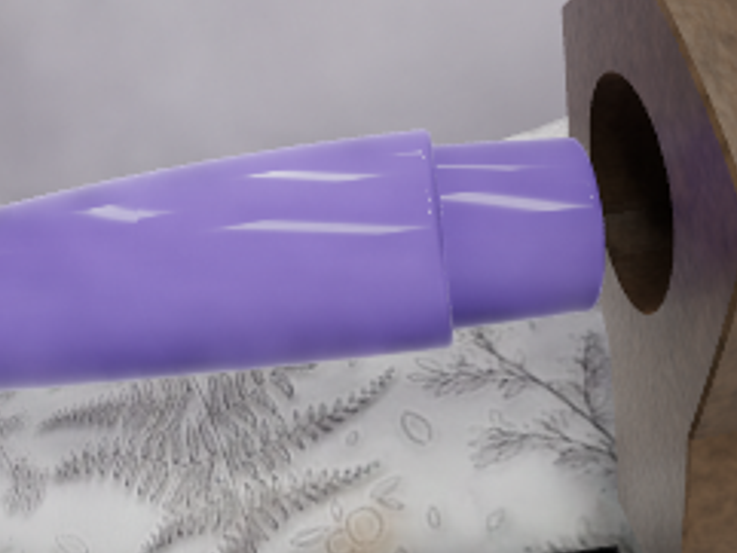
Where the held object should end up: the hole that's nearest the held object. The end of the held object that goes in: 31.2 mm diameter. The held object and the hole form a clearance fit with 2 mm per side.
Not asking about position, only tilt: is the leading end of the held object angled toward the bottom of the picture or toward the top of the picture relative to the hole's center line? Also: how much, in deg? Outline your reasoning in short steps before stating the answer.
Leading end at (584,224)
50 mm back along its center line: (240,263)
If it were straight, that would be at (241,285)
The difference has a component of 21.5 px toward the top of the picture
At about 6.78 px/mm, that's 21.5 / 6.78 = 3.2 mm
Its tail end leans asin(3.2 / 50) = 4° that way, so its leading end points toward the bottom of the picture
So: 4° down
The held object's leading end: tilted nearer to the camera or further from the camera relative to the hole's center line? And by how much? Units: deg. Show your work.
Leading end at (584,224)
50 mm back along its center line: (240,263)
If it were straight, that would be at (241,285)
The difference has a component of 2.4 px further from the camera
At about 2.21 px/mm, that's 2.4 / 2.21 = 1.1 mm
Its tail end leans asin(1.1 / 50) = 1° that way, so its leading end points nearer to the camera
So: 1° nearer
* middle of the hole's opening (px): (625,193)
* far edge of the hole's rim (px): (595,200)
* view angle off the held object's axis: 78°
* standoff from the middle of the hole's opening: 7.1 mm
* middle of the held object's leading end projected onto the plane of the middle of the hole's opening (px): (631,216)
